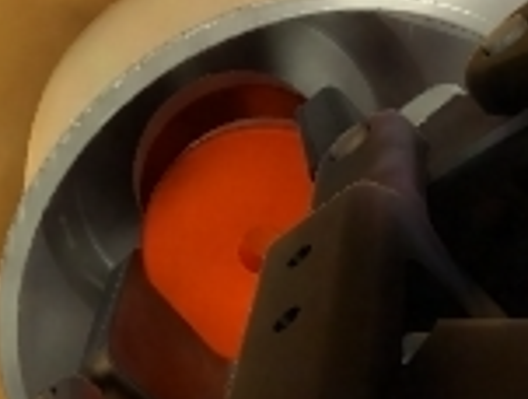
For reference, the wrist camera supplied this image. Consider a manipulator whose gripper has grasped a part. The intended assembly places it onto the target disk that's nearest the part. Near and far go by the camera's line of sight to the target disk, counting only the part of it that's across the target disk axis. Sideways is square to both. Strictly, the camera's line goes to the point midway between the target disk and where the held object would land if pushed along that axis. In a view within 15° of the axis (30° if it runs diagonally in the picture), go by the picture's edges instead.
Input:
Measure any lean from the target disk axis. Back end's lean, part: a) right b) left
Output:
b
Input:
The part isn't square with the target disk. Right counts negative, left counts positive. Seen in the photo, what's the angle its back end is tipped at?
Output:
11°
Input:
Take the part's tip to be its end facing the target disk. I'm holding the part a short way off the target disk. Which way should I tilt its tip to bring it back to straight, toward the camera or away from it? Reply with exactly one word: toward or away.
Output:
toward
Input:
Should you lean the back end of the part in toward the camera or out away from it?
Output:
away
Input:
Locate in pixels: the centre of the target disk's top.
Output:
(245, 188)
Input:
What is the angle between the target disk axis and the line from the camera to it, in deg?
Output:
26
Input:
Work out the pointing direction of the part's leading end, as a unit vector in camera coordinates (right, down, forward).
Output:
[0.13, -0.24, 0.96]
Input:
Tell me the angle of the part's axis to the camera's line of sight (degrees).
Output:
15
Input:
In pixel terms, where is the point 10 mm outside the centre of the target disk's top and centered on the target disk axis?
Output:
(259, 211)
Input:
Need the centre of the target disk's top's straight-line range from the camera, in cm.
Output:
17.2 cm
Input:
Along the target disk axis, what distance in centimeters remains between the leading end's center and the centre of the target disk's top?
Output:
1.8 cm
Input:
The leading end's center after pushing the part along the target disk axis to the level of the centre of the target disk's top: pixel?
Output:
(241, 190)
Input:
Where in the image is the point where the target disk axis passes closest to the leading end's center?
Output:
(272, 231)
